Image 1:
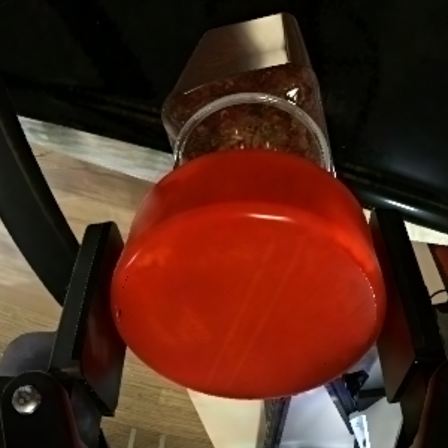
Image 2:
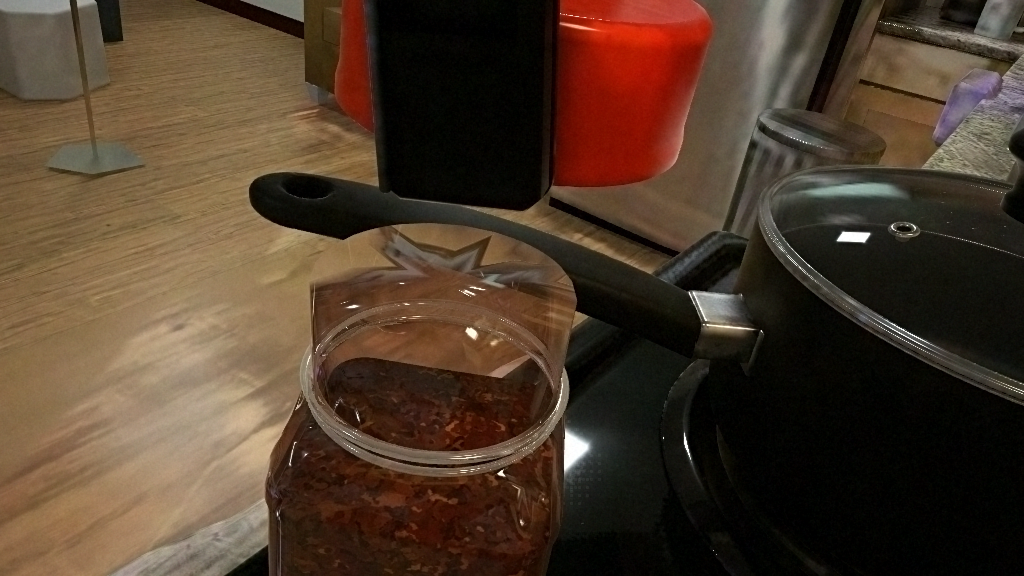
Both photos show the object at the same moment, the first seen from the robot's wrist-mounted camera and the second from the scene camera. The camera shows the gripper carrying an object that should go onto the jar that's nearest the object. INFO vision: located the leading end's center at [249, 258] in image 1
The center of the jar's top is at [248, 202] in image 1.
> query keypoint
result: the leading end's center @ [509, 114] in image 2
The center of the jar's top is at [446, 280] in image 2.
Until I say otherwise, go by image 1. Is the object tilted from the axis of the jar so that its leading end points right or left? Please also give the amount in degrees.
0°

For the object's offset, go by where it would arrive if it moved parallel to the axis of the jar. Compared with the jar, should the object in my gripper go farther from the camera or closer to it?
It should go farther from the camera.

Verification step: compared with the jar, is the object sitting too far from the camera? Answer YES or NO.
NO

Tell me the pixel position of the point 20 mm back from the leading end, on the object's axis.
[246, 321]

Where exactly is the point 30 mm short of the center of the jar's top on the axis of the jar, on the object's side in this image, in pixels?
[244, 269]

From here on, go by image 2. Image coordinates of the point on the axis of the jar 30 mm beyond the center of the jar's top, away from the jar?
[463, 128]

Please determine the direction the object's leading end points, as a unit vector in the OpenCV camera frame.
[-0.17, 0.84, 0.51]

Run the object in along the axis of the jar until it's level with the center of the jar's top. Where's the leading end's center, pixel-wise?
[484, 295]

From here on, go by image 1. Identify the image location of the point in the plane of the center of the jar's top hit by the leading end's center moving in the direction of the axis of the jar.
[253, 179]

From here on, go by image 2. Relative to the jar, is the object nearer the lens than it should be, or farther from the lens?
Nearer

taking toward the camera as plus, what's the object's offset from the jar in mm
+4 mm
